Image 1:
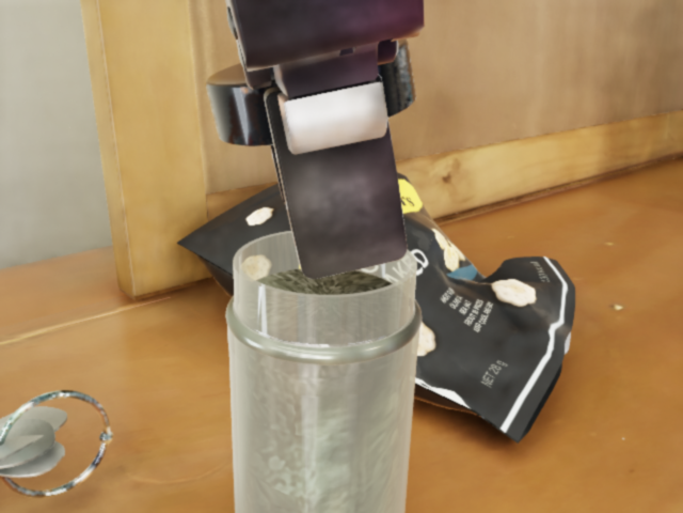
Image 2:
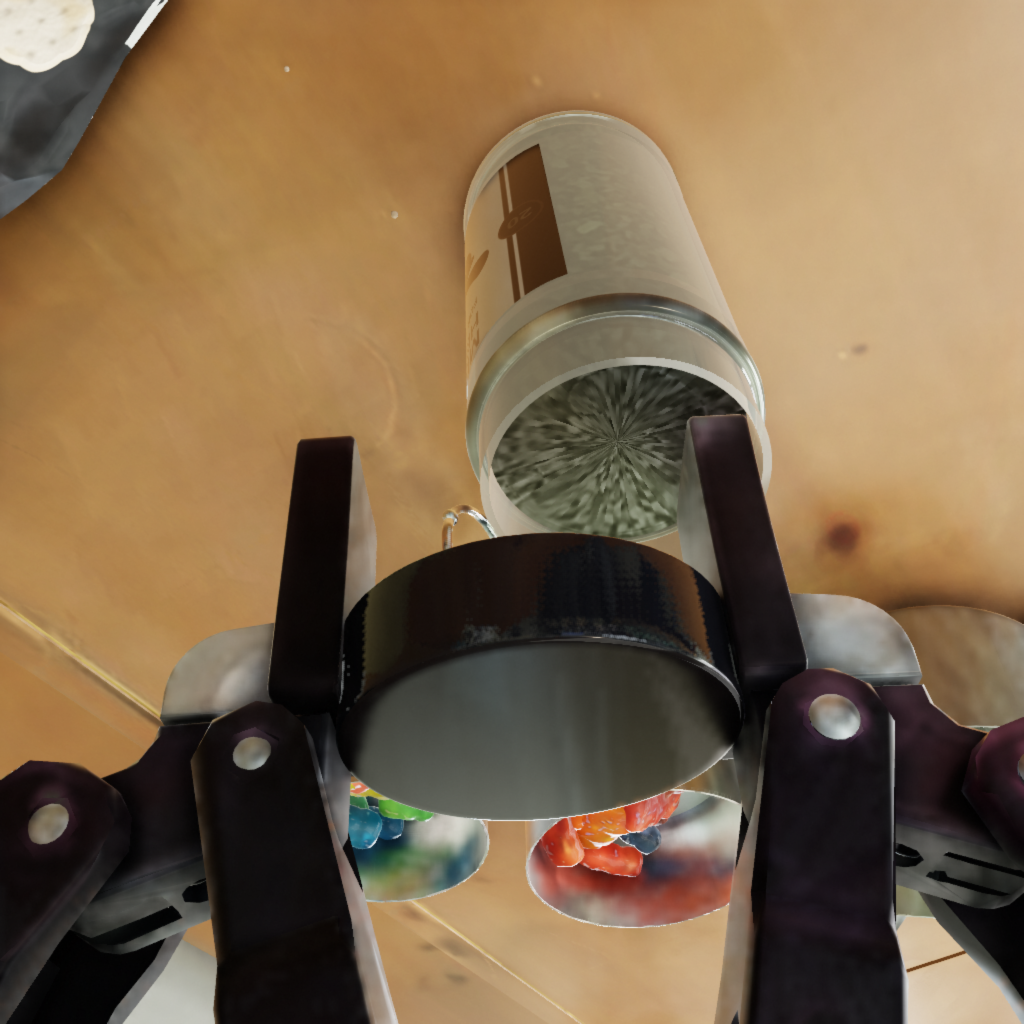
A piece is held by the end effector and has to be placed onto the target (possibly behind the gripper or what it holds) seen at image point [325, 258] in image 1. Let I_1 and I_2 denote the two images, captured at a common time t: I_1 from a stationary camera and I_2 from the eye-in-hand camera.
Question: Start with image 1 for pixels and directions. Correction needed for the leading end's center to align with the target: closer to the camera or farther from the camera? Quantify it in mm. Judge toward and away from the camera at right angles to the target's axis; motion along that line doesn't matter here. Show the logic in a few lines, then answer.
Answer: Image 1: leading end at (317, 114), target at (325, 258)
Image 2: leading end at (533, 646), target at (626, 483)
Let g be the gap along the axis, d the offset away from image 1's camera, and s the offset to the right in image 1
s ≈ -2.4 mm
In image 1 it looks 32.0 mm out along the axis: 0.93 g + 0.37 d = 32.0
In image 2 it looks -14.2 mm across the axis (right is positive): -0.95 d + 0.31 s = -14.2
Solving: g = 28.8 mm, d = 14.2 mm
=> closer, 14.2 mm
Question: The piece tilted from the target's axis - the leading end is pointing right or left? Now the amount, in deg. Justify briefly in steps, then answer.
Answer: Leading end at (317, 114)
10 mm back along its center line: (307, 69)
If it were straight, that would be at (317, 68)
The difference has a component of 9.9 px left
At about 4.61 px/mm, that's 9.9 / 4.61 = 2.1 mm
Its back end leans asin(2.1 / 10) = 12° that way, so its leading end points right
=> right, 12°
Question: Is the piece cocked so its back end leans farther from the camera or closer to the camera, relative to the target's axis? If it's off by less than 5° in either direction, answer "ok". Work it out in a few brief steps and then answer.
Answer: Leading end at (317, 114)
10 mm back along its center line: (307, 69)
If it were straight, that would be at (317, 68)
The difference has a component of 0.2 px closer to the camera
At about 0.52 px/mm, that's 0.2 / 0.52 = 0.4 mm
Its back end leans asin(0.4 / 10) = 2° that way, so its leading end points farther from the camera
=> ok
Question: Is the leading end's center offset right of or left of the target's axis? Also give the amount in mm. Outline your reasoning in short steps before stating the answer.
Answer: Leading end at (317, 114), target at (325, 258)
Gap along the axis ≈ 28.9 mm
Pushed straight on, it lands at (315, 236)
Its miss has a component of 10.4 px left
Scale that way ≈ 4.38 px/mm
Offset = 10.4 / 4.38 = 2.4 mm
=> left, 2.4 mm
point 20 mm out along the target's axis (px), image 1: (327, 169)
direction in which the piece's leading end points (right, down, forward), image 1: [0.19, 0.90, 0.40]
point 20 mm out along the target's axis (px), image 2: (646, 583)
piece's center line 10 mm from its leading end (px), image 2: (540, 724)
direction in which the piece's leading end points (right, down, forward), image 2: [-0.06, -0.79, 0.61]
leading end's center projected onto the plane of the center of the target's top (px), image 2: (522, 492)
